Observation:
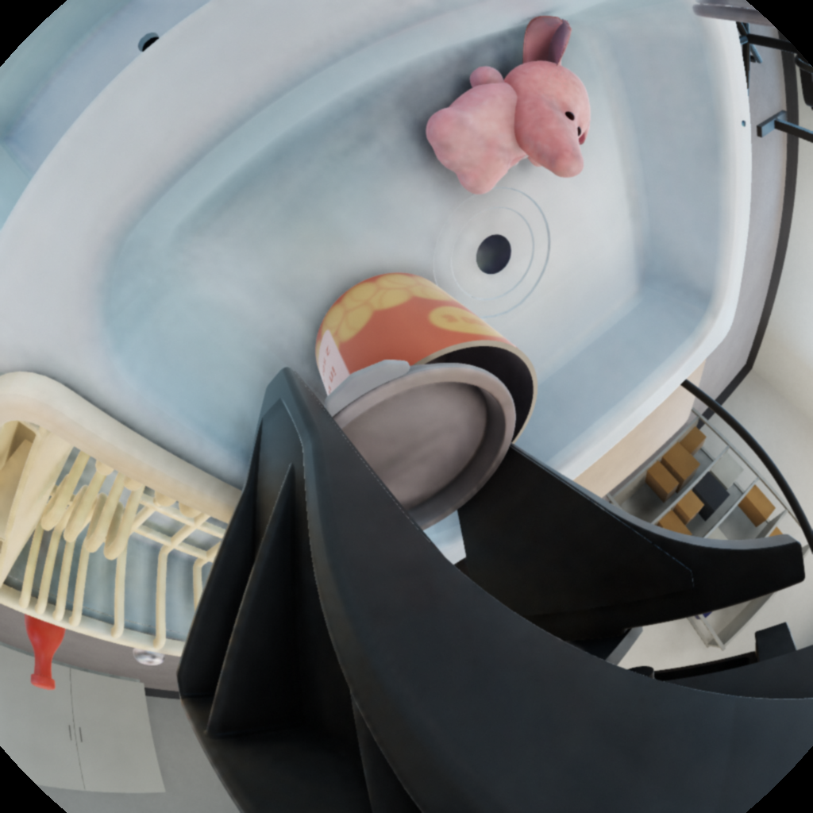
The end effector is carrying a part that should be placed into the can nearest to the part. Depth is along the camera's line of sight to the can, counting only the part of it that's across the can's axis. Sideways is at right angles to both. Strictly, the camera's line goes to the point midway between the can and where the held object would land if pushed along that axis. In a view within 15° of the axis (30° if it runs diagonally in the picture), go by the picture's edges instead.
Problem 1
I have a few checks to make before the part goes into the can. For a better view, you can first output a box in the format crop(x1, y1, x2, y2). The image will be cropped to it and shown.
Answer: crop(150, 70, 650, 570)
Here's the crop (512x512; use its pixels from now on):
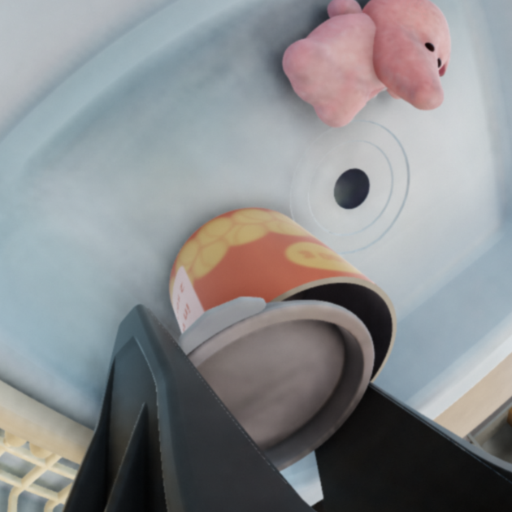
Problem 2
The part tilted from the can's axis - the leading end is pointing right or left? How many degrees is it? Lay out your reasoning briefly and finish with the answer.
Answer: Leading end at [255, 393]
10 mm back along its center line: [271, 421]
If it were straight, that would be at [269, 421]
The difference has a component of 2.2 px right
At about 3.97 px/mm, that's 2.2 / 3.97 = 0.6 mm
Its tail end leans asin(0.6 / 10) = 3° that way, so its leading end points left
Answer: Left, 3°
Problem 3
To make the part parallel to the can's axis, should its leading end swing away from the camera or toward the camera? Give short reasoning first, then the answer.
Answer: Leading end at [255, 393]
10 mm back along its center line: [271, 421]
If it were straight, that would be at [269, 421]
The difference has a component of 0.6 px away from the camera
At about 2.19 px/mm, that's 0.6 / 2.19 = 0.3 mm
Its tail end leans asin(0.3 / 10) = 2° that way, so its leading end points toward the camera
Answer: Away
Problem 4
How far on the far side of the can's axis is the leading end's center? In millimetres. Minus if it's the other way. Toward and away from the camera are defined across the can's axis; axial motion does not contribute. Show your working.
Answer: Leading end at [255, 393], can at [310, 370]
Gap along the axis ≈ 3.5 mm
Pushed straight in, it lands at [250, 385]
Its miss has a component of 18.6 px toward the camera
Scale that way ≈ 2.19 px/mm
Offset = 18.6 / 2.19 = 8.5 mm
Answer: -8.5
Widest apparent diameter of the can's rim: 201 px
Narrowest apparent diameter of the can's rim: 124 px
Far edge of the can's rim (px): [331, 415]
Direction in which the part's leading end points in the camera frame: [-0.43, -0.60, 0.67]
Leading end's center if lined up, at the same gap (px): [315, 378]
